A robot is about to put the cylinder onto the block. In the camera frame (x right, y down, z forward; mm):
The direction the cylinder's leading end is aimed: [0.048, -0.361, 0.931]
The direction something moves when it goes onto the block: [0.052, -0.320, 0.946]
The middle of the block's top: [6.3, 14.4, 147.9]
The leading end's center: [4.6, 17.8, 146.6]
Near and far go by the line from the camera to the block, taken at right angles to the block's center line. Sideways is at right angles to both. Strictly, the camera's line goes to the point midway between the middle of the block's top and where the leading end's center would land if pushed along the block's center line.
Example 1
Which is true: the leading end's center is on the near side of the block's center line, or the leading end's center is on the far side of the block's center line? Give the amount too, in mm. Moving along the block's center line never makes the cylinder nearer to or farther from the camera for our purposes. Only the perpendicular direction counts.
2.9 mm to the far side
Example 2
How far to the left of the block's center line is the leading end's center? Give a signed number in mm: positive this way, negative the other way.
+1.5
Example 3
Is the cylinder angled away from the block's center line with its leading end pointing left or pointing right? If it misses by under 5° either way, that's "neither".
neither
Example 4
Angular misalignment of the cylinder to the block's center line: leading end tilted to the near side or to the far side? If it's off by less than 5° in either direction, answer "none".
none
